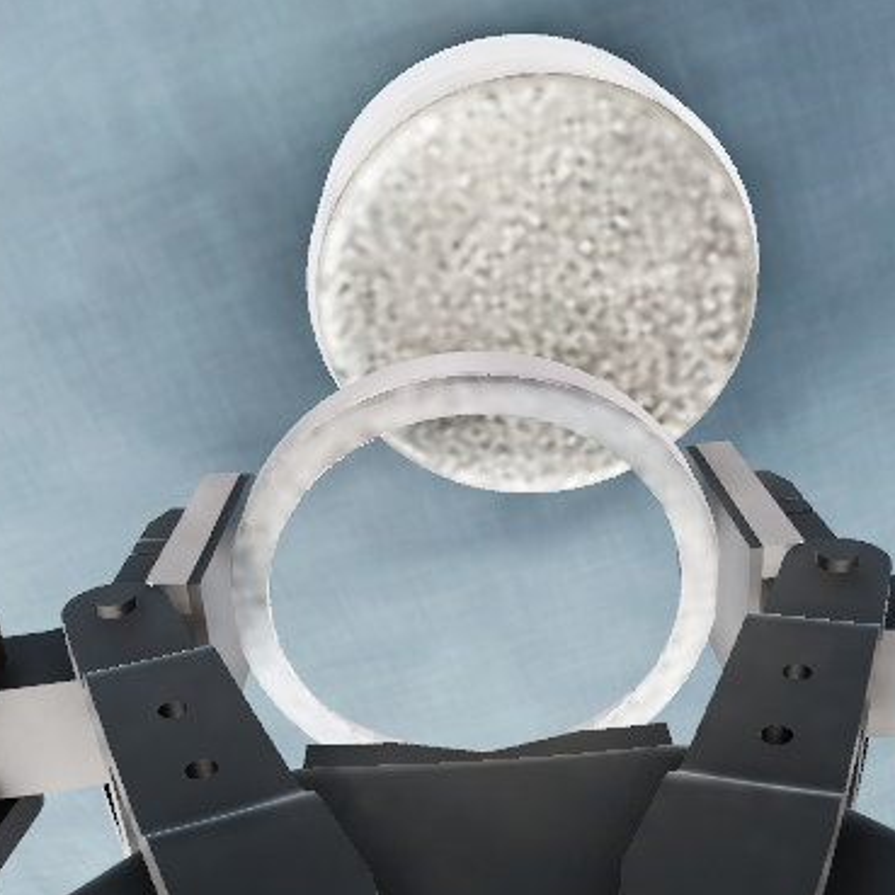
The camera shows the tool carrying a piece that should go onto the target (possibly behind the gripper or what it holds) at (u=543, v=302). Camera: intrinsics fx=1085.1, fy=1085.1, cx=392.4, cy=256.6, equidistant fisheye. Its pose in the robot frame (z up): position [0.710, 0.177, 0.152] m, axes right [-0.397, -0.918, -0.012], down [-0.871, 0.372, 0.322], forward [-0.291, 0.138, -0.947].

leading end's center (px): [474, 574]
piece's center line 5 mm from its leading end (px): [476, 593]
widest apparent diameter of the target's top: 450 px
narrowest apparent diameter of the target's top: 416 px
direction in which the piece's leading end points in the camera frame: [0.03, -0.24, 0.97]
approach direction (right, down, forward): [0.01, -0.32, 0.95]
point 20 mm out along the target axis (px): [565, 370]
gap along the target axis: 6.6 mm
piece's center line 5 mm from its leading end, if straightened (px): [476, 596]
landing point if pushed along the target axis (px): [472, 546]

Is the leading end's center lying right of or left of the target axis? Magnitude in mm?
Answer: left, 14.5 mm

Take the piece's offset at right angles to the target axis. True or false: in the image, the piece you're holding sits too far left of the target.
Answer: True

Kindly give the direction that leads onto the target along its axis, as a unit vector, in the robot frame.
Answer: [0.00, 0.00, -1.00]

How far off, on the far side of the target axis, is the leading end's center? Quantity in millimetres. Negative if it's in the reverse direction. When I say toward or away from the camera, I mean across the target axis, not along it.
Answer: 33.6

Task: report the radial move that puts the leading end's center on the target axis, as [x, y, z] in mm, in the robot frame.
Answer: [29.8, -21.2, 0.0]

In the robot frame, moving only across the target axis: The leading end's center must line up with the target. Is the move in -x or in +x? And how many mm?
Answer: +x, 29.8 mm

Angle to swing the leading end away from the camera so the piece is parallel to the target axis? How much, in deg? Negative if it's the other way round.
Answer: -5.1

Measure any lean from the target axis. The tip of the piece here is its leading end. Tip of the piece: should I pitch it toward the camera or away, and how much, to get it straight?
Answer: Toward, 5.1°
